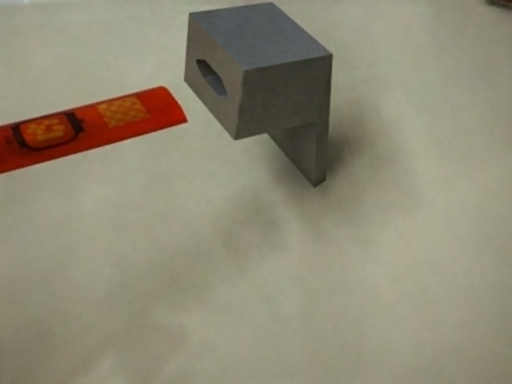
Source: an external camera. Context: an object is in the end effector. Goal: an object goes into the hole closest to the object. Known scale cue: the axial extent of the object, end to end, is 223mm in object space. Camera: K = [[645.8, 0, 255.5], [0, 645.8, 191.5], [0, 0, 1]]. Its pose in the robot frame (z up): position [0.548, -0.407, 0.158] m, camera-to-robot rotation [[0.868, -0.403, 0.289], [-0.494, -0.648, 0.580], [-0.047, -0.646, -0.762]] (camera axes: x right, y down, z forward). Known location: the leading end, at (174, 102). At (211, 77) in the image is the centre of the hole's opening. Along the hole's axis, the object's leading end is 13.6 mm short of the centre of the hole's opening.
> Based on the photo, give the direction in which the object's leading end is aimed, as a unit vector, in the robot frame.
[0.99, 0.00, -0.16]
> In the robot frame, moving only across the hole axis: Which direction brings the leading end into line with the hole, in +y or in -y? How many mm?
0 mm
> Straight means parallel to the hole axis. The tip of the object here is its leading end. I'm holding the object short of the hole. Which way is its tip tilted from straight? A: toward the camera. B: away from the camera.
A
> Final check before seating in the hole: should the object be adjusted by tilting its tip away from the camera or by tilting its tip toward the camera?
It should be adjusted by tilting its tip 2.6° away from the camera.
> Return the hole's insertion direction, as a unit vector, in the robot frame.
[0.97, 0.00, -0.23]
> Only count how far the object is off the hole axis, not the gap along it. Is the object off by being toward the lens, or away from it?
Away from the lens, 4 mm.
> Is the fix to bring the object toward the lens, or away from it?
Toward the lens, 4 mm.
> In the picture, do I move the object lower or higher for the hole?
Move it higher in the picture.
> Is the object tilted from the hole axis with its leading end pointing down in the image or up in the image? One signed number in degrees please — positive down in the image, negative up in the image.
-3.2
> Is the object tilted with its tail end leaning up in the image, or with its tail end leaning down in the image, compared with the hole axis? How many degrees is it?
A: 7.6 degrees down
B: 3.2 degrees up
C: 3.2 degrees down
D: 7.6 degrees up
C
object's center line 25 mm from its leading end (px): (104, 120)
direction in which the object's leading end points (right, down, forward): [0.87, -0.30, 0.41]
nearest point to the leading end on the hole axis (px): (175, 84)
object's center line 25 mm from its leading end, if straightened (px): (104, 116)
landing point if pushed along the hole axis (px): (210, 95)
